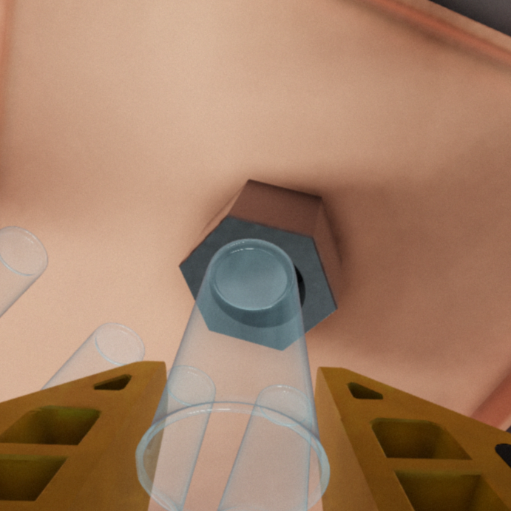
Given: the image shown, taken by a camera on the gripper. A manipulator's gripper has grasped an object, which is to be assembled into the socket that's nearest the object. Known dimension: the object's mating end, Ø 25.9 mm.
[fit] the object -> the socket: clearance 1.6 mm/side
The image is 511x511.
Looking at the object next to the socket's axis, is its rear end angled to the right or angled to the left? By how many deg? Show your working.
Leading end at [251, 276]
50 mm back along its center line: [234, 448]
If it were straight, that would be at [187, 435]
The difference has a component of 48.1 px to the right
At about 5.85 px/mm, that's 48.1 / 5.85 = 8.2 mm
Its rear end leans asin(8.2 / 50) = 9° that way, so its leading end points to the left
=> 9 degrees right
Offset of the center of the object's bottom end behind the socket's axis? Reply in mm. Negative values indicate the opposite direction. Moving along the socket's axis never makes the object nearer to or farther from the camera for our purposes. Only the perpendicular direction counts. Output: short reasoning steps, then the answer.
Leading end at [251, 276], socket at [256, 288]
Gap along the axis ≈ 10.5 mm
Pushed straight in, it lands at [259, 256]
Its miss has a component of 31.1 px toward the viewer
Scale that way ≈ 2.85 px/mm
Offset = 31.1 / 2.85 = 10.9 mm
=> -10.9
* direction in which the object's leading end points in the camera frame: [0.04, -0.47, 0.88]
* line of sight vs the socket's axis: 37 degrees
